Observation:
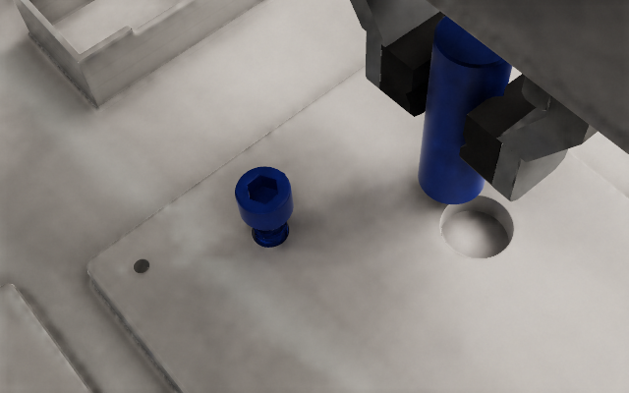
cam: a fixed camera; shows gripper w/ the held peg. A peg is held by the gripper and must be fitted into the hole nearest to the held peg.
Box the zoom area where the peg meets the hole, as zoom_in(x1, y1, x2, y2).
zoom_in(249, 0, 629, 380)
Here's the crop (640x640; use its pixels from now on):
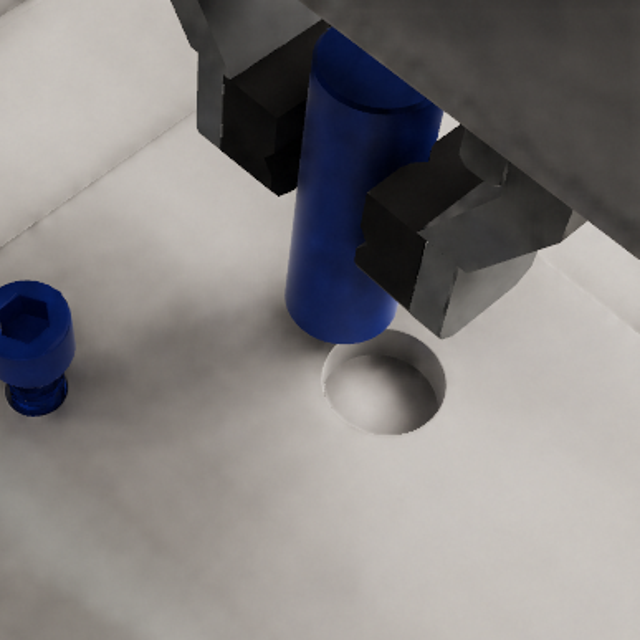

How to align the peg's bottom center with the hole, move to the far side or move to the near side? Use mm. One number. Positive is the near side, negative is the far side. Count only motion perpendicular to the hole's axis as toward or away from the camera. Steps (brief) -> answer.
Bottom at (340, 298), hole at (383, 380)
Gap along the axis ≈ 4.7 mm
Pushed straight in, it lands at (338, 316)
Its miss has a component of 55.5 px to the far side
Scale that way ≈ 5.94 px/mm
Offset = 55.5 / 5.94 = 9.3 mm
Final answer: 9.3

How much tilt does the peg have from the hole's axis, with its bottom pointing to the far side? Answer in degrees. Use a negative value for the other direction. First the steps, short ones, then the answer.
Bottom at (340, 298)
30 mm back along its center line: (364, 165)
If it were straight, that would be at (359, 170)
The difference has a component of 6.1 px to the far side
At about 6.33 px/mm, that's 6.1 / 6.33 = 1.0 mm
Its top leans asin(1.0 / 30) = 2° that way, so its bottom points to the near side
Final answer: -2

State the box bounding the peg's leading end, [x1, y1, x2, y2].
[284, 253, 397, 346]

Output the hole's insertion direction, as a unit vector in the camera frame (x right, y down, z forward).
[0.06, 0.52, 0.85]

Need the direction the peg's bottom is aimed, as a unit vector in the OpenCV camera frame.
[0.04, 0.54, 0.84]
